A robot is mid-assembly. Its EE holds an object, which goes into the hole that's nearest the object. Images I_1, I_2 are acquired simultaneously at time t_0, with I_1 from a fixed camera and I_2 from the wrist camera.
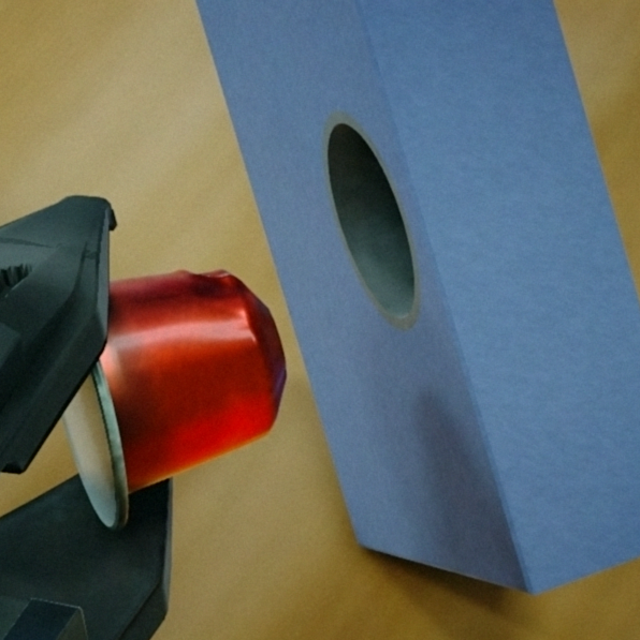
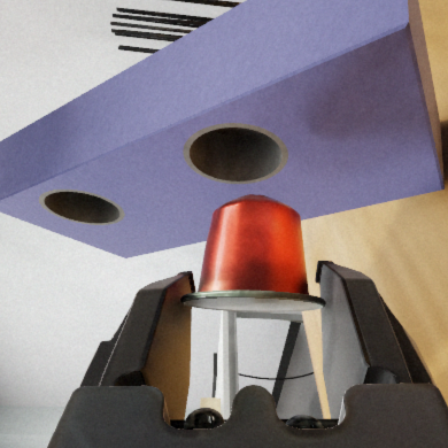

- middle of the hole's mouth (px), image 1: (370, 220)
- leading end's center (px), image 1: (274, 344)
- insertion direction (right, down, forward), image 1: [0.92, -0.32, 0.25]
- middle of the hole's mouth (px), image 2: (235, 157)
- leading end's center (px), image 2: (255, 202)
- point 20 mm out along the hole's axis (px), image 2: (234, 220)
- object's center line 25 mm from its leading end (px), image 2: (253, 296)
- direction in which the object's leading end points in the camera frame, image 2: [0.03, -1.00, 0.06]
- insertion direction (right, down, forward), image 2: [0.02, -0.99, 0.16]
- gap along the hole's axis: 2.0 cm
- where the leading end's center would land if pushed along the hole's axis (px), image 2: (256, 134)
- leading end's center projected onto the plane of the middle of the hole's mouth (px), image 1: (408, 298)
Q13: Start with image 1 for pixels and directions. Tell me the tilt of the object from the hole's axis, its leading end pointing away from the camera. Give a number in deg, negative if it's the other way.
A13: -4
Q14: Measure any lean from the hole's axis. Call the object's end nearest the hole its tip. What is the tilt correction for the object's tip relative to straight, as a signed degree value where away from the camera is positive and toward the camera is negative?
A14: +4°
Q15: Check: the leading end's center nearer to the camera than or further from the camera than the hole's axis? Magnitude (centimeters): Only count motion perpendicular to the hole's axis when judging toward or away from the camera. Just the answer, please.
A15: nearer, 0.5 cm
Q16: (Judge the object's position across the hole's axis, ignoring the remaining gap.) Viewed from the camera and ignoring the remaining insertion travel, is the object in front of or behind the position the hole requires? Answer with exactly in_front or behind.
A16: in_front
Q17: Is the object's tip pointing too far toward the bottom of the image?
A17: Yes
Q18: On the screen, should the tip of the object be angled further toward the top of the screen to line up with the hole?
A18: Yes
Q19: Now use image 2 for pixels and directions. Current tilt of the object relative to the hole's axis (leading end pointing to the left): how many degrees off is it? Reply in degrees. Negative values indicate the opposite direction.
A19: 0
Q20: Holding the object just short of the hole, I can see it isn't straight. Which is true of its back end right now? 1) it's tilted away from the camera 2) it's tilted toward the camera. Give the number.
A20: 1
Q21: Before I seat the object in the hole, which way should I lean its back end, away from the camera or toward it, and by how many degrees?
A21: Toward the camera, by 6 degrees.
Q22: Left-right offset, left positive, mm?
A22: -6 mm
